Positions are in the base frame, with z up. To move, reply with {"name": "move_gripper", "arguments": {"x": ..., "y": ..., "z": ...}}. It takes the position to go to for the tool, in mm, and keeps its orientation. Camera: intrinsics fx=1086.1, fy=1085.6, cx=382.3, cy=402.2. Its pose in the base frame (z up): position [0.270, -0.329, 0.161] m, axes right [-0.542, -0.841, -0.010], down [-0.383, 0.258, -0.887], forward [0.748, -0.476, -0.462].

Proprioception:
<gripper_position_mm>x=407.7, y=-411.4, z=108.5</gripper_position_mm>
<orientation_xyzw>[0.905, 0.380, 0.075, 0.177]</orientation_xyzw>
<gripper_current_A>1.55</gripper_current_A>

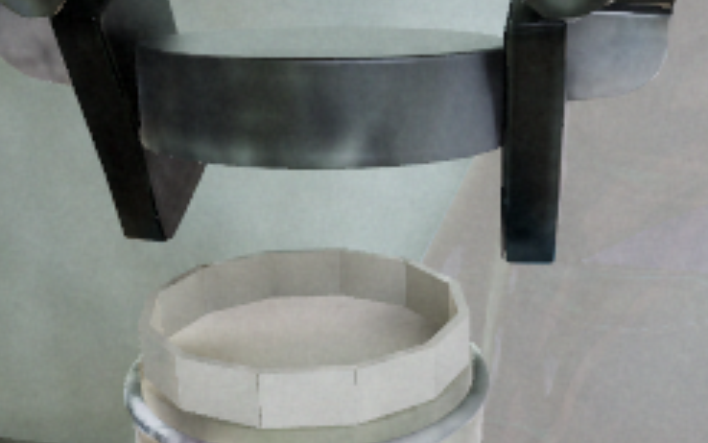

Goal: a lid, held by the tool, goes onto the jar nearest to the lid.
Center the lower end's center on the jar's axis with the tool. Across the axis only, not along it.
{"name": "move_gripper", "arguments": {"x": 397.6, "y": -401.4, "z": 108.5}}
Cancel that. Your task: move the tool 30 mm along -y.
{"name": "move_gripper", "arguments": {"x": 407.7, "y": -441.4, "z": 108.5}}
